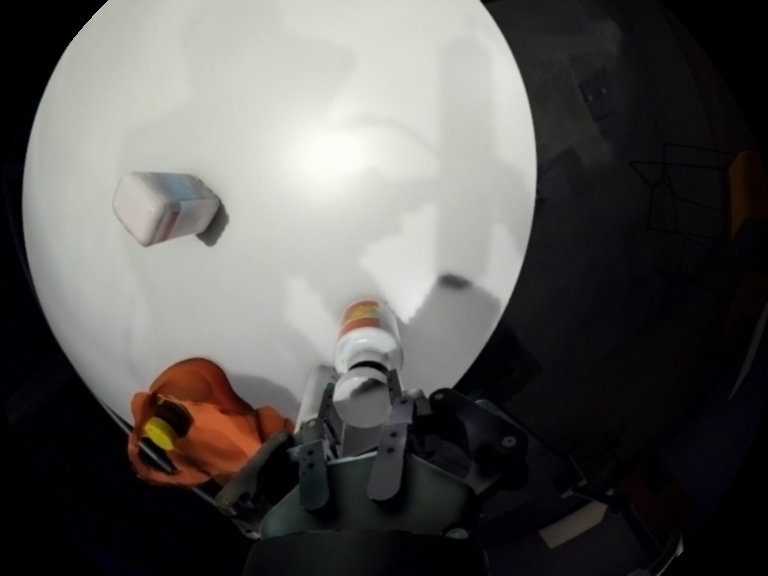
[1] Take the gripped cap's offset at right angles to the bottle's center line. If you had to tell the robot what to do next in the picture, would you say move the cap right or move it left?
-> I'd say move it right.
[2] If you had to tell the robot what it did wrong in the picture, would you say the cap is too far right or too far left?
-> I'd say it's too far left.
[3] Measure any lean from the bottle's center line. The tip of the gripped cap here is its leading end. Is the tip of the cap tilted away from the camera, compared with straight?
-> Yes
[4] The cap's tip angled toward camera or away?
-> away
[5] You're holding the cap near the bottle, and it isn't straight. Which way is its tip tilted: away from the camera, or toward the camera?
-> away
